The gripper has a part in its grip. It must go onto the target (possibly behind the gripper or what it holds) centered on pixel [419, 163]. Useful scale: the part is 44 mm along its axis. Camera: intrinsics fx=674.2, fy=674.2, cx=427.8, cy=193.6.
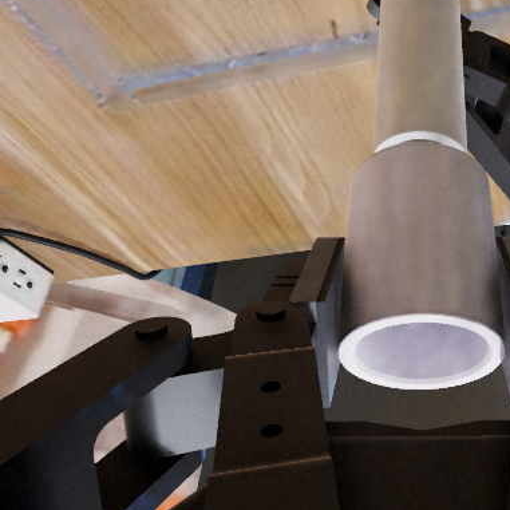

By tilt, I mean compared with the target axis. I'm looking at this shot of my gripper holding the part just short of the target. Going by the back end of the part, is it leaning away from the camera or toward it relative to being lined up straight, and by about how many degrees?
Toward the camera, 3°
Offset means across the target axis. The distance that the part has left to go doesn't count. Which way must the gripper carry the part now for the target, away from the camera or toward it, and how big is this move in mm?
Away from the camera, 16.4 mm.
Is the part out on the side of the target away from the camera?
No
